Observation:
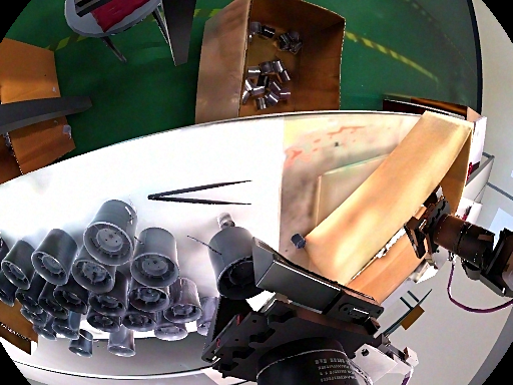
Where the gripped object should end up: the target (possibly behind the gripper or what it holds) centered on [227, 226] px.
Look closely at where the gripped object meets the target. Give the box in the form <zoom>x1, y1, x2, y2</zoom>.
<zoom>170, 200, 280, 310</zoom>
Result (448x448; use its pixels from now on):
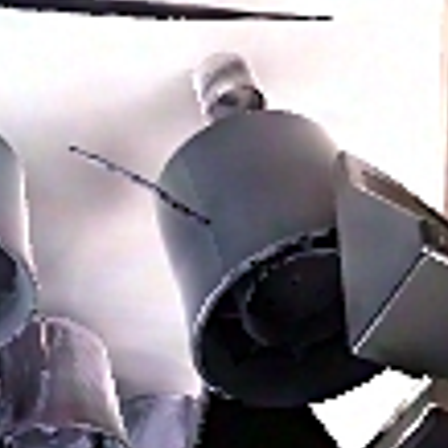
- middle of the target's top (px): (236,110)
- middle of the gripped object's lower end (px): (251,194)
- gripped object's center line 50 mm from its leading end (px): (320,326)
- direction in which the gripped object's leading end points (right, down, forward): [-0.38, -0.36, 0.85]
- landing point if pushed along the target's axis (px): (224,123)

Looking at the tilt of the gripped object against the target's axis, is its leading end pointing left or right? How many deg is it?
left, 4 degrees

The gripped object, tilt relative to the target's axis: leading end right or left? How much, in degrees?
left, 4 degrees

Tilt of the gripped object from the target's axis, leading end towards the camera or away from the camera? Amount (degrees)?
away, 3 degrees

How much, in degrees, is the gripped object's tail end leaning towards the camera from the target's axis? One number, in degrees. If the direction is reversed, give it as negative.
3

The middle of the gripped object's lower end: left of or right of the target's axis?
left

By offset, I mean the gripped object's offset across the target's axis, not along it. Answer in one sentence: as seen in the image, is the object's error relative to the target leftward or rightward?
Its error is leftward.

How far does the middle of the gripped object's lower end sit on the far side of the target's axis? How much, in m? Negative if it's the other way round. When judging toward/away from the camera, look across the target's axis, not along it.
0.0030

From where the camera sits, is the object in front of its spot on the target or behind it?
behind
